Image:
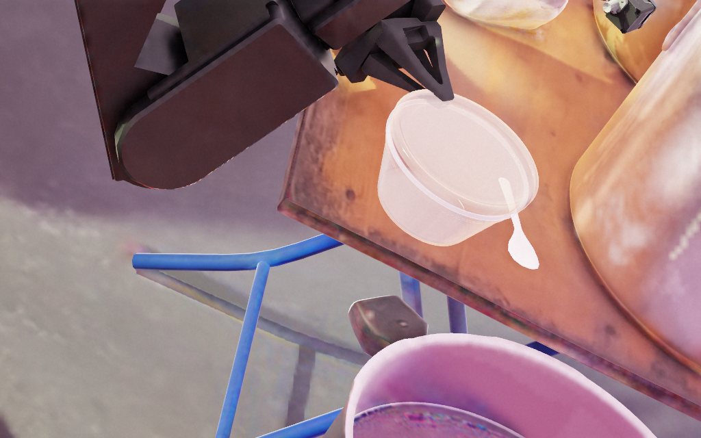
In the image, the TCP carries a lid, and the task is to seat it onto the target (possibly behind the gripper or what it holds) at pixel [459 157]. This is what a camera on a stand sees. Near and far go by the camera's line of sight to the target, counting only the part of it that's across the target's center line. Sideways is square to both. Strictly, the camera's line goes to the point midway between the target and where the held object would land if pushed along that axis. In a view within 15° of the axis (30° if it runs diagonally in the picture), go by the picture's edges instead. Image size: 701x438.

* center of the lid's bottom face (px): (462, 154)
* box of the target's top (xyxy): [387, 98, 528, 218]
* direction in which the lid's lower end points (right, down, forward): [-0.46, 0.67, 0.59]
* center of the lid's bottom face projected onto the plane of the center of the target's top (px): (460, 157)
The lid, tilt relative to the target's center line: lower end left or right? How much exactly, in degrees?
0°
